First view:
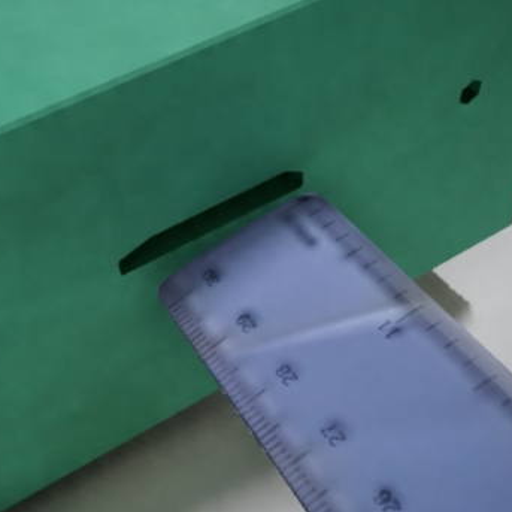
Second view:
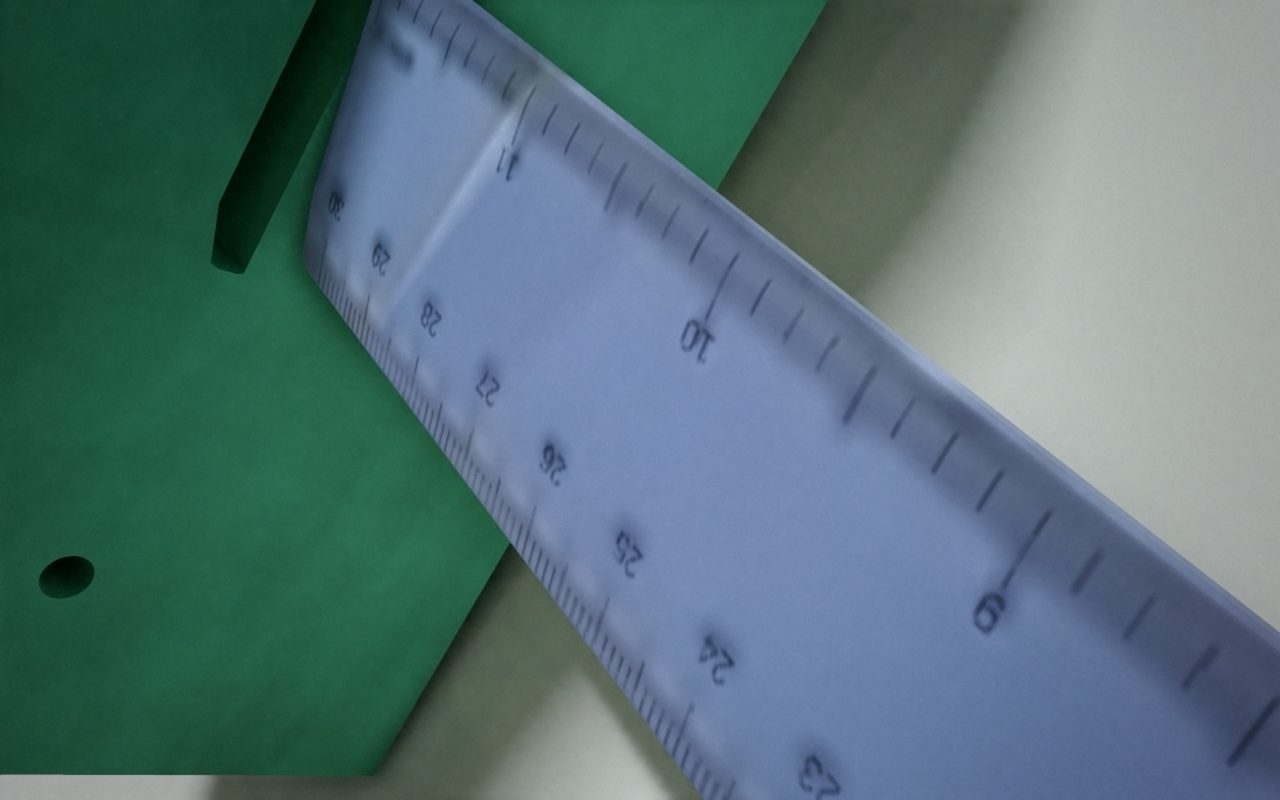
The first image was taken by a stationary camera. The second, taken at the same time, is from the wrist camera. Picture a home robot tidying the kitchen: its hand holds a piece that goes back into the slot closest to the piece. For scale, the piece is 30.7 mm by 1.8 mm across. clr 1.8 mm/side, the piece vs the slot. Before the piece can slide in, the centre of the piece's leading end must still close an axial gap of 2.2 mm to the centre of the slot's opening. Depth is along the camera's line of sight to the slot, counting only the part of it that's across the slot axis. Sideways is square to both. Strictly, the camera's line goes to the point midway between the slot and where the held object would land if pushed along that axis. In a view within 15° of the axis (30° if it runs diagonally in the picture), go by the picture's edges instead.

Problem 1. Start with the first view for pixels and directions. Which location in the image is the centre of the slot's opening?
(214, 218)

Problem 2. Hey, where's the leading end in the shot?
(229, 236)

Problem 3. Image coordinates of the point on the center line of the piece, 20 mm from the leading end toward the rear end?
(303, 321)

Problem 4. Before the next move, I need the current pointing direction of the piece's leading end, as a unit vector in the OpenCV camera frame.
[-0.47, -0.62, 0.64]

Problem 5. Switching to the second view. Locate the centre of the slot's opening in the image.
(297, 104)

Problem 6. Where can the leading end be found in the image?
(343, 112)

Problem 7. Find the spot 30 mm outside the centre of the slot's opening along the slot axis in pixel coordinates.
(443, 257)

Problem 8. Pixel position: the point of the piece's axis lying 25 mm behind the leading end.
(462, 239)

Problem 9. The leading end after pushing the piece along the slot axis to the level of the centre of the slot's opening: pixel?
(334, 103)

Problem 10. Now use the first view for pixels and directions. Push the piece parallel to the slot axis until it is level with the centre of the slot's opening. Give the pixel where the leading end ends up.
(222, 228)

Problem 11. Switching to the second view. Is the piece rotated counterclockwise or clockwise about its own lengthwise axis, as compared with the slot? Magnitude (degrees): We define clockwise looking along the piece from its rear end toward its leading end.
counterclockwise, 11°

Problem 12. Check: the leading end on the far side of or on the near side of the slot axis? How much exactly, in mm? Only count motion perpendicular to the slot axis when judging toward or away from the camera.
far side, 2.5 mm

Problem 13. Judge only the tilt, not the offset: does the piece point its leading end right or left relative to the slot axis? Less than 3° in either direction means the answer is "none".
none

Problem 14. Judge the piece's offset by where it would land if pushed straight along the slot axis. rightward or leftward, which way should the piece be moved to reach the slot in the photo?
leftward

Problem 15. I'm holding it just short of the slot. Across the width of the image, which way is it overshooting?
To the right.
